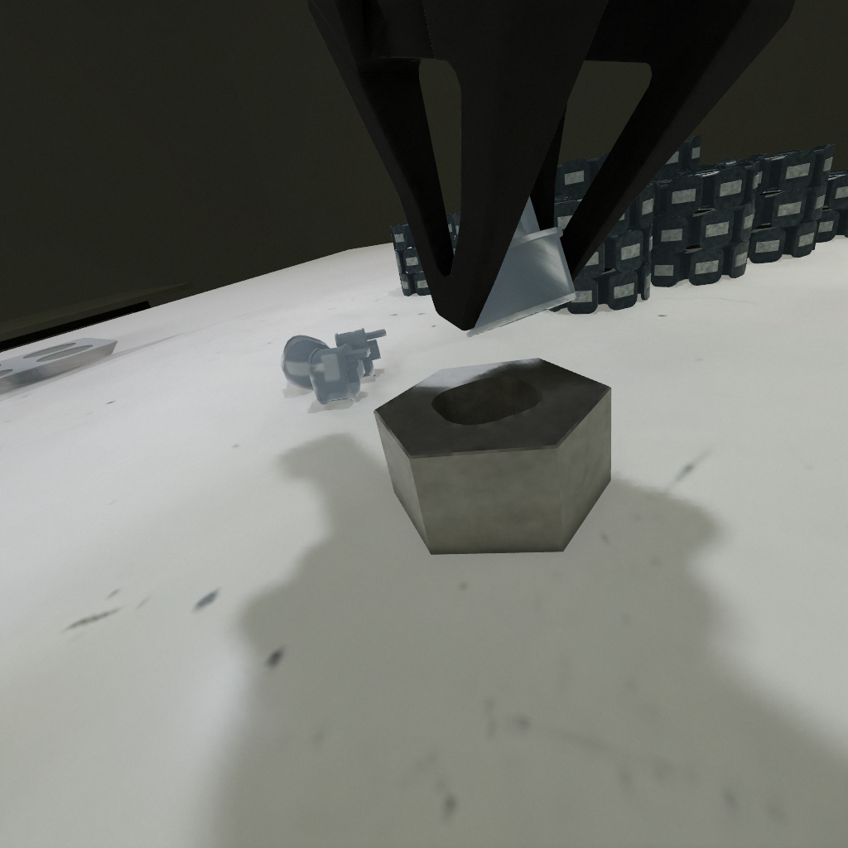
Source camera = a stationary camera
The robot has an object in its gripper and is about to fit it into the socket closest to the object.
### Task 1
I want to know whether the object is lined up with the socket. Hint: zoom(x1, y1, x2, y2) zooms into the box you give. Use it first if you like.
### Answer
zoom(440, 170, 790, 520)
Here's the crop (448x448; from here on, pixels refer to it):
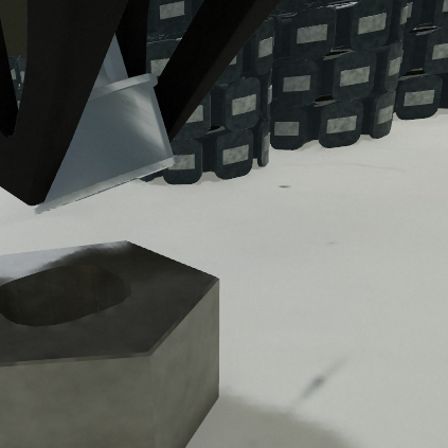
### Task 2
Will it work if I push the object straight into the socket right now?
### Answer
No. Tilt the object's rear end 12° right and 16° toward the camera, pivoting on its lower end. Move the object 13.8 mm left and 1.6 mm away from the camera. Then push it straight in.
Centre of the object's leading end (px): (105, 190)
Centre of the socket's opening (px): (58, 292)
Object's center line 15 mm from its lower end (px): (85, 126)
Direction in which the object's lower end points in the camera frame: [0.33, 0.93, 0.14]
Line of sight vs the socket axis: 66°
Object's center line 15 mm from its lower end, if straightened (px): (99, 123)
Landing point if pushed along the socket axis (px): (113, 288)
